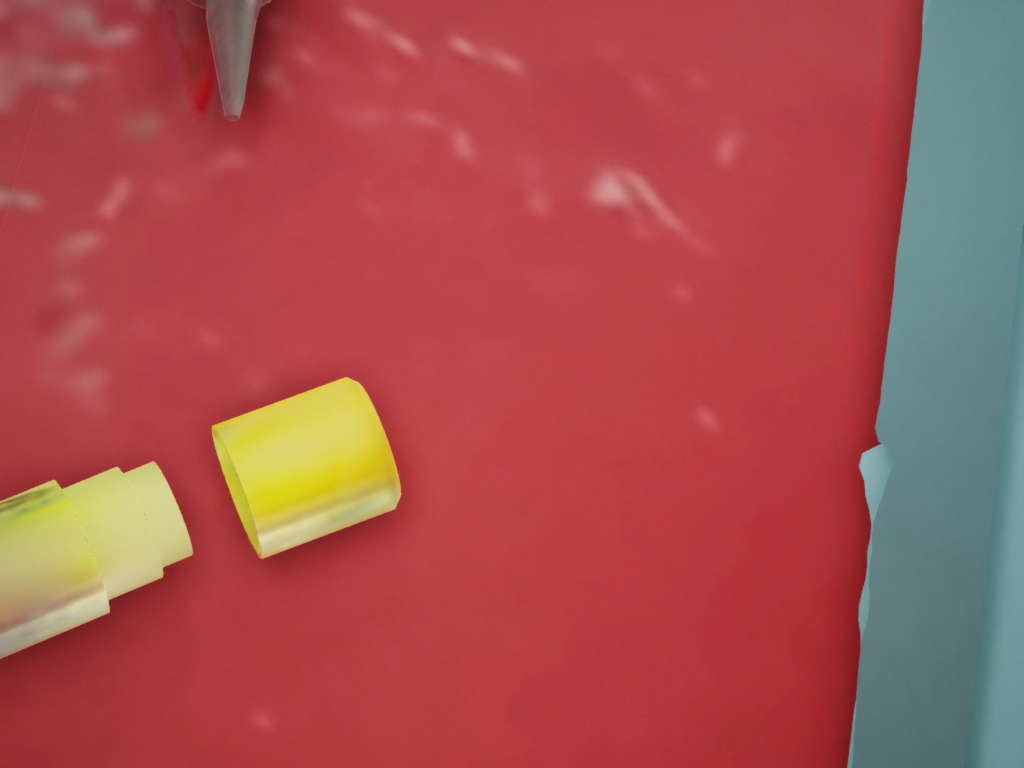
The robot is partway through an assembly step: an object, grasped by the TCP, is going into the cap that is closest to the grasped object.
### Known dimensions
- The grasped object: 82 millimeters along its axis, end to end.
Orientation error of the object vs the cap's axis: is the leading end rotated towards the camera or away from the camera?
Away
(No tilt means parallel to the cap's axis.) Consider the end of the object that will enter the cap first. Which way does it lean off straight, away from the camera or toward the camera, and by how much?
Away from the camera, 2°
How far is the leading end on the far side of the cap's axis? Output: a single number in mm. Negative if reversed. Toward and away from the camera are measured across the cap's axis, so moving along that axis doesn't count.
-1.8
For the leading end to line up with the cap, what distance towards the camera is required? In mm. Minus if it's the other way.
-1.8
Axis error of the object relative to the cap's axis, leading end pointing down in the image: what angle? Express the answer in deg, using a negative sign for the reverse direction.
-2
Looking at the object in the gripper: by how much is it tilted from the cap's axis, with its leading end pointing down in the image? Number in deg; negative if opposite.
-2
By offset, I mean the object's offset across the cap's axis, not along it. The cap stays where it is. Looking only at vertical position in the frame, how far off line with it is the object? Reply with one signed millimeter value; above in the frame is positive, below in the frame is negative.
+1.3 mm
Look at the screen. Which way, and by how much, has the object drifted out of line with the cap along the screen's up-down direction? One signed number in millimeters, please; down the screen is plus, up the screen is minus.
-1.3 mm
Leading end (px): (172, 508)
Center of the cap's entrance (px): (237, 492)
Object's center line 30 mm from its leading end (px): (5, 577)
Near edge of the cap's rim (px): (242, 490)
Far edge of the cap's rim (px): (231, 494)
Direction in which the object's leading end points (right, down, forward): [0.90, -0.37, 0.23]
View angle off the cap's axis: 84°
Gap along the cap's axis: 11.3 mm
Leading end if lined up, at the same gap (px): (174, 515)
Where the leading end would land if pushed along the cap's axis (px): (235, 485)
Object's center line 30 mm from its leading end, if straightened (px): (2, 570)
